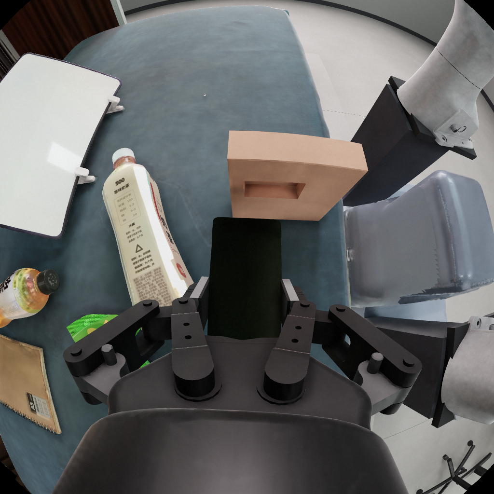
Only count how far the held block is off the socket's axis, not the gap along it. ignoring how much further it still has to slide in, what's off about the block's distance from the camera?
it's too close
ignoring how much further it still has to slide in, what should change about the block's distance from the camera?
make it farther
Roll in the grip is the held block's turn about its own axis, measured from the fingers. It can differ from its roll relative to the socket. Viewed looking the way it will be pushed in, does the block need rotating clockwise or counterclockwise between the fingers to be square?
counterclockwise
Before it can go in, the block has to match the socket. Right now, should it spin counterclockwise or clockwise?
counterclockwise
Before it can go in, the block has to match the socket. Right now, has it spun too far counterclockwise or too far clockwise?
clockwise
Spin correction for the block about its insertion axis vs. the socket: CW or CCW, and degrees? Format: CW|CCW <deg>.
CCW 3
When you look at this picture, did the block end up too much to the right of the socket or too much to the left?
left
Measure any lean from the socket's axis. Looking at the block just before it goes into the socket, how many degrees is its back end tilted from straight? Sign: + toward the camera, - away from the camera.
+2°
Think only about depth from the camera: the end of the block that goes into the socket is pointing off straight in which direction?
Away from the camera
